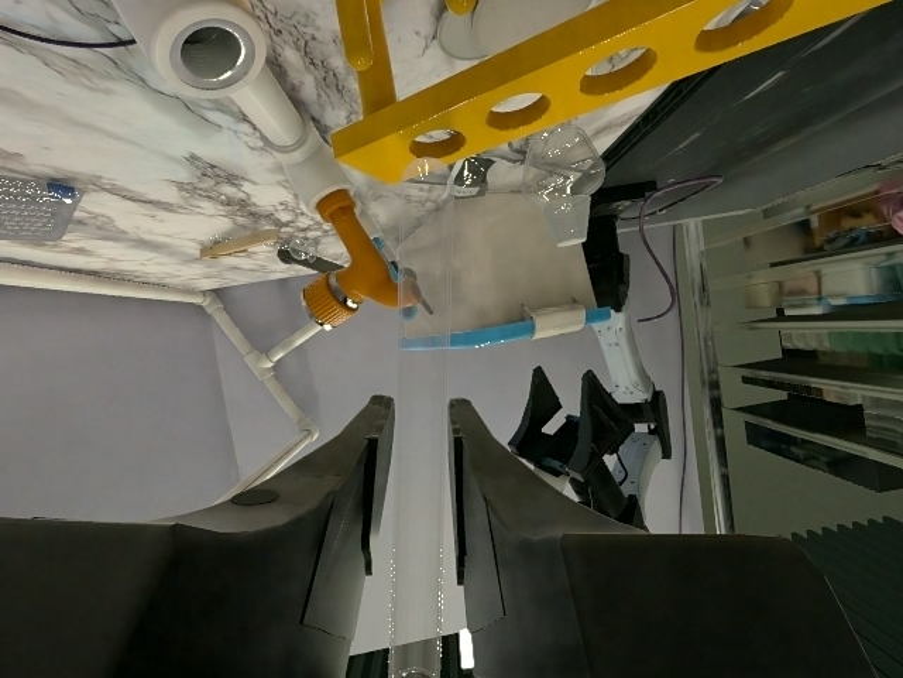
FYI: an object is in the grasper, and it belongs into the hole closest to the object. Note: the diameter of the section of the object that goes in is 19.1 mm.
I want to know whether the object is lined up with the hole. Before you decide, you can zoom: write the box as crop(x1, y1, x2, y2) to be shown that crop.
crop(310, 20, 640, 350)
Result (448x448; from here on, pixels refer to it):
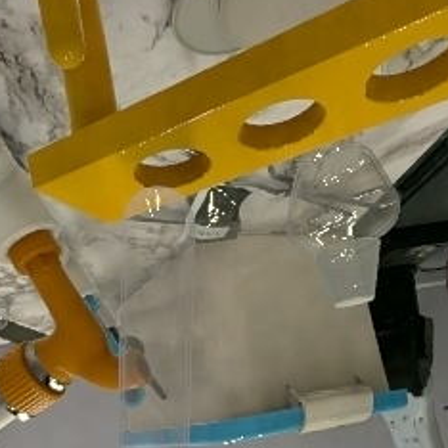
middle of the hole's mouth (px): (172, 170)
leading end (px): (159, 189)
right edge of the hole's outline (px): (211, 163)
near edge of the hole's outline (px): (170, 150)
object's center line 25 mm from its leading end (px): (157, 283)
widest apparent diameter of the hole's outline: 78 px
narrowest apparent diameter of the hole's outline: 36 px
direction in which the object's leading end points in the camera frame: [0.03, -1.00, -0.03]
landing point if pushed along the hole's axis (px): (155, 161)
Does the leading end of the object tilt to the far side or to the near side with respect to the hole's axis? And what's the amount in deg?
0 degrees
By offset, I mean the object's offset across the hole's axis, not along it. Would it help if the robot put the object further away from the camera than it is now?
Yes
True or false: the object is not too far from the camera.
True
